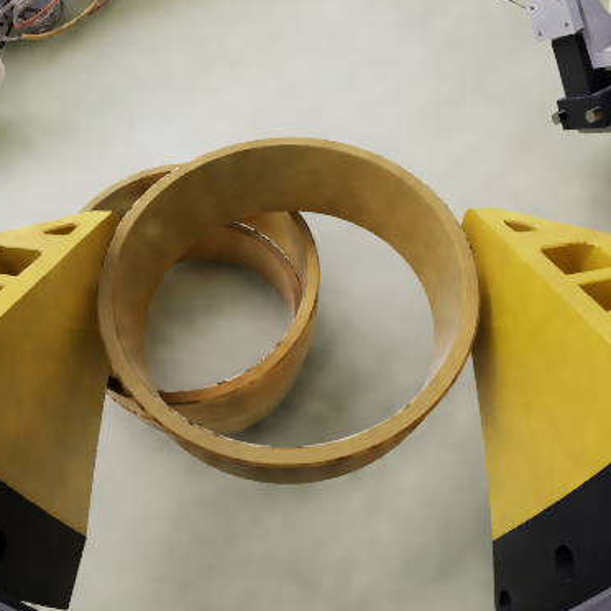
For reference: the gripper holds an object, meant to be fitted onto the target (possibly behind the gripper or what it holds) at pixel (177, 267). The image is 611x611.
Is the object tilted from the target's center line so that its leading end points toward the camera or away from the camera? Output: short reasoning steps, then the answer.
Leading end at [289, 325]
20 mm back along its center line: [287, 280]
If it were straight, that would be at [288, 285]
The difference has a component of 4.7 px away from the camera
At about 4.96 px/mm, that's 4.7 / 4.96 = 0.9 mm
Its tail end leans asin(0.9 / 20) = 3° that way, so its leading end points toward the camera
So: Toward

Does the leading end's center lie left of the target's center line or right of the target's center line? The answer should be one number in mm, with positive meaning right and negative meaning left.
21.2

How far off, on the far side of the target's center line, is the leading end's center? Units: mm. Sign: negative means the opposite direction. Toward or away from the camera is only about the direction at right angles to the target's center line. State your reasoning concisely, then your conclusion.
Leading end at [289, 325], target at [177, 267]
Gap along the axis ≈ 4.5 mm
Pushed straight on, it lands at [289, 333]
Its miss has a component of 90.6 px toward the camera
Scale that way ≈ 3.86 px/mm
Offset = 90.6 / 3.86 = 23.5 mm
So: -23.5

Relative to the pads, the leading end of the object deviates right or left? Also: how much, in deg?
0°
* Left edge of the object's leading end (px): [131, 360]
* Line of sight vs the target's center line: 31°
